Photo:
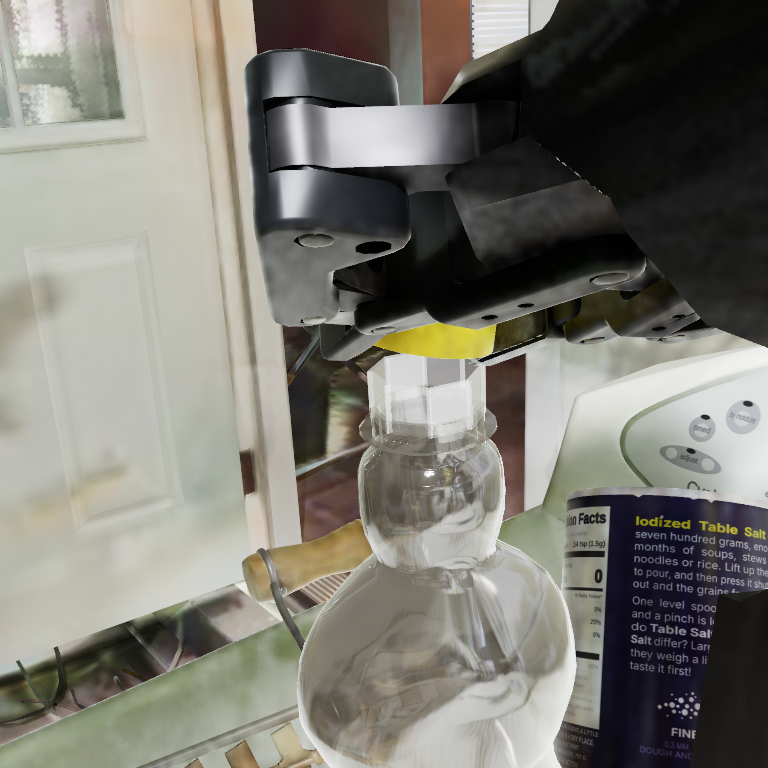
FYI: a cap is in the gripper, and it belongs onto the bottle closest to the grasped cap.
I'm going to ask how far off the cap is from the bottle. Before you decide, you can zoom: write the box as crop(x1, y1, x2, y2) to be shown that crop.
crop(300, 270, 550, 520)
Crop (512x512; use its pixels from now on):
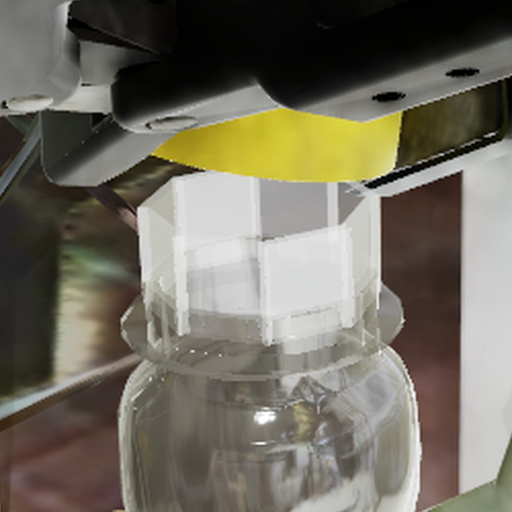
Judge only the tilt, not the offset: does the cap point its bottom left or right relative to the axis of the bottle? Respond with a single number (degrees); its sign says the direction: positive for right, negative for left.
-9
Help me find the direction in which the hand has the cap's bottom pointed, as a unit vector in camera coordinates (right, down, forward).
[-0.12, 0.96, 0.25]
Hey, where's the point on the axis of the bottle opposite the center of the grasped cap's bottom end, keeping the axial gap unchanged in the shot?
(256, 162)
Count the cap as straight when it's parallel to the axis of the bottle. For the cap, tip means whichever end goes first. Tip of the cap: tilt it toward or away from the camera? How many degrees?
Away, 6°
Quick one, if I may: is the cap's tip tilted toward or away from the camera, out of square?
Toward
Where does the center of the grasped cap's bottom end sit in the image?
(254, 147)
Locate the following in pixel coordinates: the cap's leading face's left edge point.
(115, 130)
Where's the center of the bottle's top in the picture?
(257, 200)
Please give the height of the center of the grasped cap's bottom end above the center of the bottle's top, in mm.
4.8
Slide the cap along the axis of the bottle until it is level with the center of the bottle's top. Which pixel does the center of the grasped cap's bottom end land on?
(255, 184)
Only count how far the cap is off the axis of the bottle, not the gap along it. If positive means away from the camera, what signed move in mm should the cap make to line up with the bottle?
-5.9 mm
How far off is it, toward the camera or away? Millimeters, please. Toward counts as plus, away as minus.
-5.9 mm
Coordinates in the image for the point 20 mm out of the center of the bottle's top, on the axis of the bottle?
(252, 39)
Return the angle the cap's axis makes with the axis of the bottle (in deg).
11
